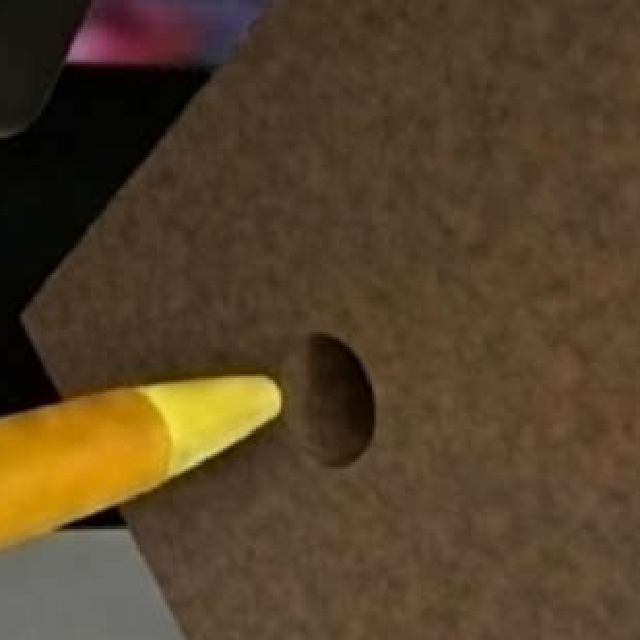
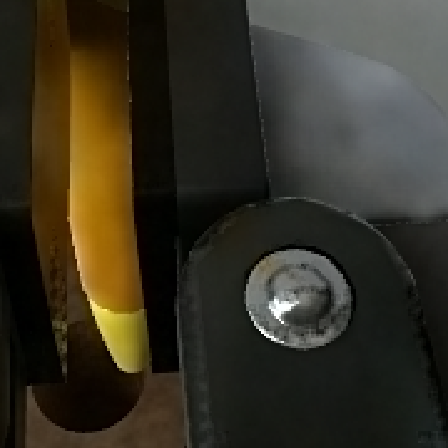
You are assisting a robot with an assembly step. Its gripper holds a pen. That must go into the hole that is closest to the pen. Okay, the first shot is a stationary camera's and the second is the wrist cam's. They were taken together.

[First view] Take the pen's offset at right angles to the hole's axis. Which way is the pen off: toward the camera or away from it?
Away from the camera, 4.9 mm.

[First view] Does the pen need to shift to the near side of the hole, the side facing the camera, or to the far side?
near

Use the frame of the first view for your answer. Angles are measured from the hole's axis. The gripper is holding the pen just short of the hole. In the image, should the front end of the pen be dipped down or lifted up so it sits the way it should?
down

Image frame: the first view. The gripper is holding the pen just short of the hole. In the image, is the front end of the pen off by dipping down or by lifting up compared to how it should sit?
up

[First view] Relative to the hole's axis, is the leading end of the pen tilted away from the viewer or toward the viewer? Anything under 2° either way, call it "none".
toward

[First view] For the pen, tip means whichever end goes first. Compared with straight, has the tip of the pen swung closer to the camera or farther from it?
closer
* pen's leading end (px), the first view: (267, 396)
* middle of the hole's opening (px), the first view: (326, 401)
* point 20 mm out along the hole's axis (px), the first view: (163, 439)
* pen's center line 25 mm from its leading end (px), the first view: (53, 465)
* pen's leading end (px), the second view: (133, 356)
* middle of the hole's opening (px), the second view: (88, 374)
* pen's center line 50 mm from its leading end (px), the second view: (106, 38)
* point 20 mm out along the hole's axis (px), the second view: (72, 283)
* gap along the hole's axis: 0.0028 m
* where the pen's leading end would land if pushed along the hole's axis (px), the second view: (134, 367)
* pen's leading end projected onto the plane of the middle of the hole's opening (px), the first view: (288, 391)

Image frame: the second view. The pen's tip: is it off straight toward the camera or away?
Toward, by 4.5°.

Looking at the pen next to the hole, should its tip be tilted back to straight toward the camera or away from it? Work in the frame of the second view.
Its tip should be tilted back away from the camera.
